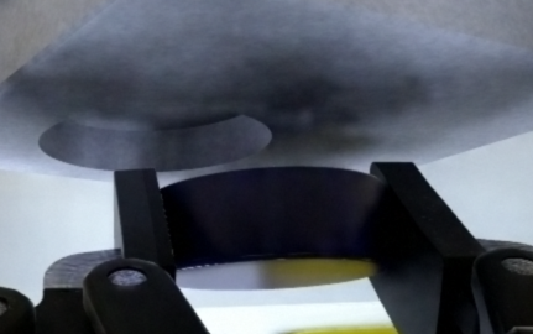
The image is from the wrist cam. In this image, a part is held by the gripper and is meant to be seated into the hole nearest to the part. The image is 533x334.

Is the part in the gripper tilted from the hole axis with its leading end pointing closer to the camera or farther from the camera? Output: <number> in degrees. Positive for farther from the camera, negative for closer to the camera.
-0.3

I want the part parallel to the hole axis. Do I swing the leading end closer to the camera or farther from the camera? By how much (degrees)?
0.3° farther

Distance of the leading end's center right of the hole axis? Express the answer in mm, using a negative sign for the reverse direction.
18.7
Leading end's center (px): (263, 194)
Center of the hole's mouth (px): (154, 143)
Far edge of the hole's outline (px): (161, 171)
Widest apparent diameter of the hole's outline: 232 px
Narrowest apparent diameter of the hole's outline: 66 px
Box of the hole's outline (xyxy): [39, 106, 271, 172]
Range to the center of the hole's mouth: 16.8 cm
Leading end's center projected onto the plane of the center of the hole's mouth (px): (260, 141)
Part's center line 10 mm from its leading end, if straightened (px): (267, 251)
